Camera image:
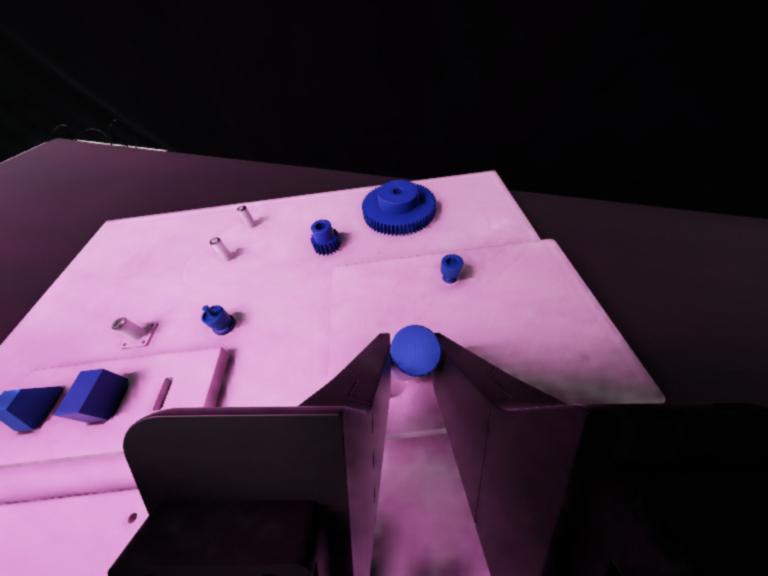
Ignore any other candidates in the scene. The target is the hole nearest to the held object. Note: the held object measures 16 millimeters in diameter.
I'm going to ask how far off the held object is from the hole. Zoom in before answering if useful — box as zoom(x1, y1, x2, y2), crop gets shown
zoom(310, 260, 470, 420)
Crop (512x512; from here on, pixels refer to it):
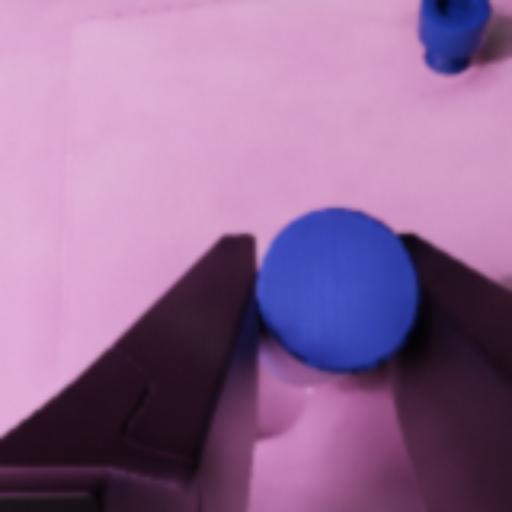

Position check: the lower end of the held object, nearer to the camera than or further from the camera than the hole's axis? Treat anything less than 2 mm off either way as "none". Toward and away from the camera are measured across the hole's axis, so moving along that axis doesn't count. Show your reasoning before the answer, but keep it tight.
Bottom at (303, 331), hole at (255, 381)
Gap along the axis ≈ 6.4 mm
Pushed straight in, it lands at (304, 346)
Its miss has a component of 28.0 px further from the camera
Scale that way ≈ 6.35 px/mm
Offset = 28.0 / 6.35 = 4.4 mm
Answer: further

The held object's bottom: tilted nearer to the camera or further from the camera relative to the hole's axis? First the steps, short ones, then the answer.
Bottom at (303, 331)
30 mm back along its center line: (321, 309)
If it were straight, that would be at (297, 239)
The difference has a component of 67.7 px nearer to the camera
At about 7.66 px/mm, that's 67.7 / 7.66 = 8.8 mm
Its top leans asin(8.8 / 30) = 17° that way, so its bottom points further from the camera
Answer: further

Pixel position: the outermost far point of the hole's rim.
(249, 328)
